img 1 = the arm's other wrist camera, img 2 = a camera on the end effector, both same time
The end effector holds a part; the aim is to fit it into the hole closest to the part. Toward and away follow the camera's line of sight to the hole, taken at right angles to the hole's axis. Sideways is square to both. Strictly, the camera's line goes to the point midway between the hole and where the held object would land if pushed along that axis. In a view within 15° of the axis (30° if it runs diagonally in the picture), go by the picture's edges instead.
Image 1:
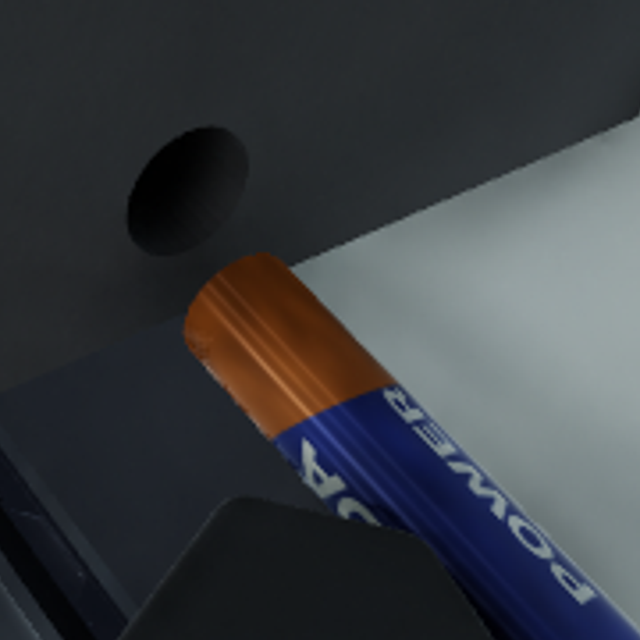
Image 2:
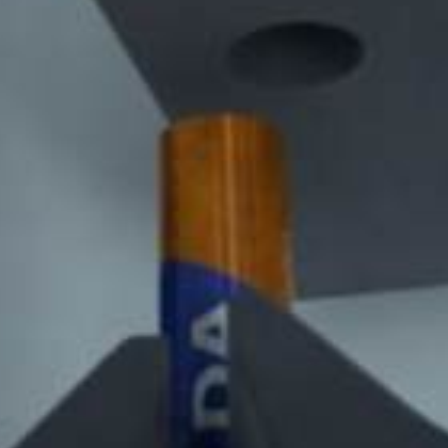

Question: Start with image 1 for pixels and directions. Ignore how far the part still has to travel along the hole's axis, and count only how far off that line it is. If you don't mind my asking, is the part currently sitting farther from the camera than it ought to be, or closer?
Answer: farther
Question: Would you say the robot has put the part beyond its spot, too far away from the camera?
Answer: Yes
